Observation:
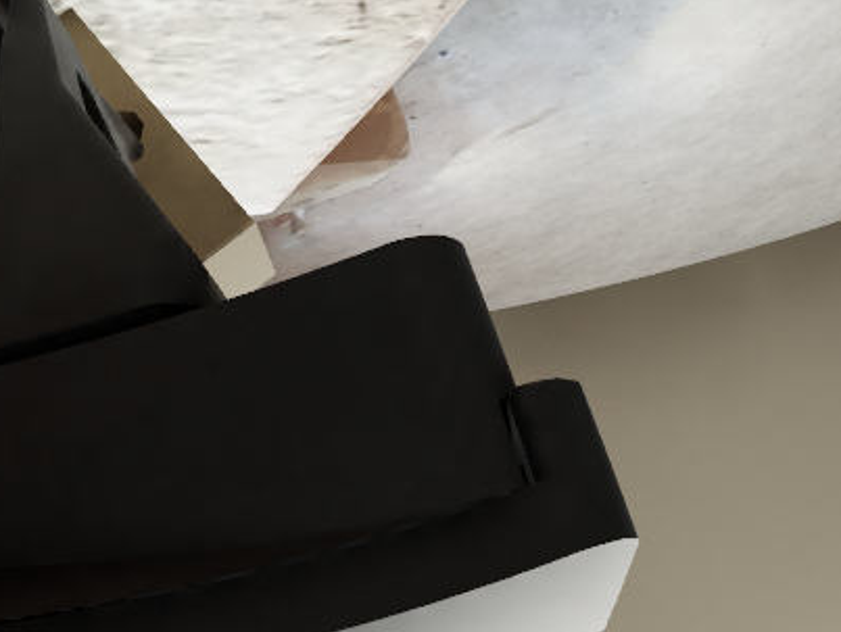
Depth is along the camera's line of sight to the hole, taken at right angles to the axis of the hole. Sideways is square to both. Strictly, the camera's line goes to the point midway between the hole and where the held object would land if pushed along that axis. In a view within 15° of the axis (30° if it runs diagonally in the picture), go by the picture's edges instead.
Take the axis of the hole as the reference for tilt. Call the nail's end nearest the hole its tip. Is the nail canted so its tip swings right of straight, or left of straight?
Right
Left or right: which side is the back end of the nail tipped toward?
Left
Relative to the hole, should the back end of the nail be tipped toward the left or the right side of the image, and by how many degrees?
Toward the right side, 5 degrees
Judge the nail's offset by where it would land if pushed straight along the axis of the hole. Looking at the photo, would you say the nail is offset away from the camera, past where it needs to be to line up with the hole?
No
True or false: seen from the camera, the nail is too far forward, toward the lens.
True
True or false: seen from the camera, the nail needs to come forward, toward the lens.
False
